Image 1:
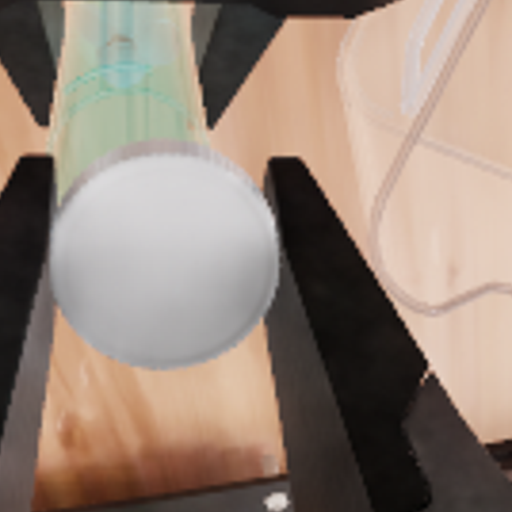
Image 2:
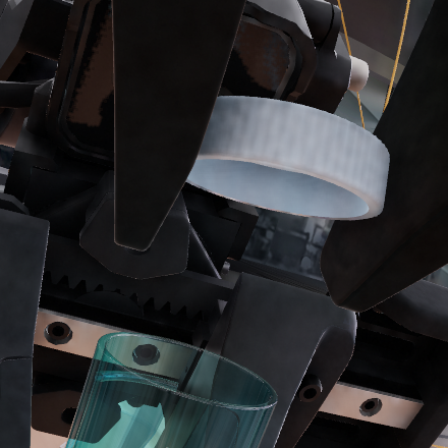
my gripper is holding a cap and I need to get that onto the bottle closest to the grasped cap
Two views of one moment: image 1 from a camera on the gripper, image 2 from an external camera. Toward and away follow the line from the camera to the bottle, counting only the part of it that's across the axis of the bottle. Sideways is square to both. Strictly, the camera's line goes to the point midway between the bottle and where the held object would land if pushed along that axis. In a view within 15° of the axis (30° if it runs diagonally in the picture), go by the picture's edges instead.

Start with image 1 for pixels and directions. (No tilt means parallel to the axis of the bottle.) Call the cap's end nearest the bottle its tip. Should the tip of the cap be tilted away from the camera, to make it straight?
No
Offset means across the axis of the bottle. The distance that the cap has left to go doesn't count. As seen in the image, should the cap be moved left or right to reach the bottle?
Left
